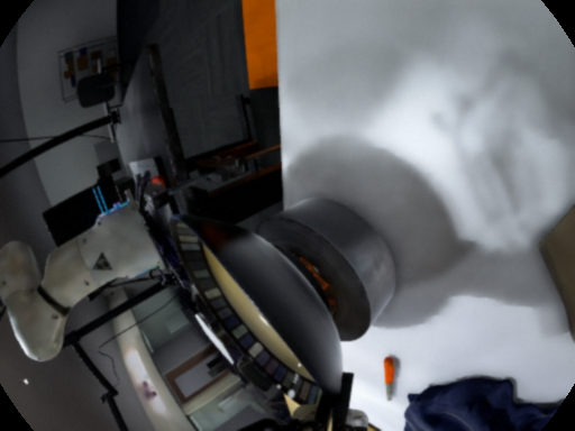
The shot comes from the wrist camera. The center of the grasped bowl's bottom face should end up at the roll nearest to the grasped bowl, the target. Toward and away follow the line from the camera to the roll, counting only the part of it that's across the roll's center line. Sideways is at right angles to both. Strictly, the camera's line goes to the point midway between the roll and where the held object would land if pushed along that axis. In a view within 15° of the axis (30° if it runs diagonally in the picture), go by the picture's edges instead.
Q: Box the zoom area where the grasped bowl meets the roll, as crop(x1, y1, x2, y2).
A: crop(210, 120, 460, 370)
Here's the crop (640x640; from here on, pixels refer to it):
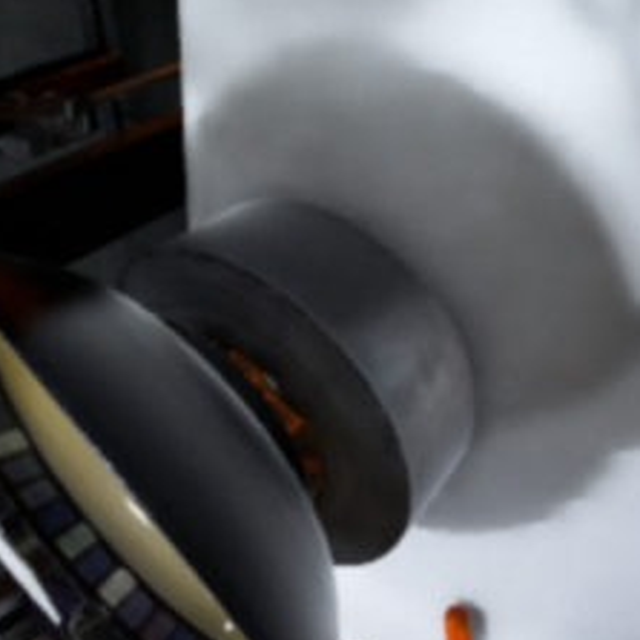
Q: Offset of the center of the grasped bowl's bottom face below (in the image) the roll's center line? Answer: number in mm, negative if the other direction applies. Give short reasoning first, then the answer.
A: Leading end at (204,430), roll at (239,427)
Gap along the axis ≈ 15.7 mm
Pushed straight on, it lands at (234,405)
Its miss has a component of 20.0 px up in the image
Scale that way ≈ 2.67 px/mm
Offset = 20.0 / 2.67 = 7.5 mm
=> -7.5
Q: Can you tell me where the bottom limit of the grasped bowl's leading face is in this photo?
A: (292,531)
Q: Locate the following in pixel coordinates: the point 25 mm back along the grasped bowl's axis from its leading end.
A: (151,471)
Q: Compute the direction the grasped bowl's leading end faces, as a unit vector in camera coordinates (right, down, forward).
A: [0.71, -0.42, 0.56]
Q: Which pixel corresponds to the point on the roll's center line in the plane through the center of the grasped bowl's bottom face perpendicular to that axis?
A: (210,451)
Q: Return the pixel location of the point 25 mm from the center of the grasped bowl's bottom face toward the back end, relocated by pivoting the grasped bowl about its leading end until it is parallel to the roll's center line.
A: (151,471)
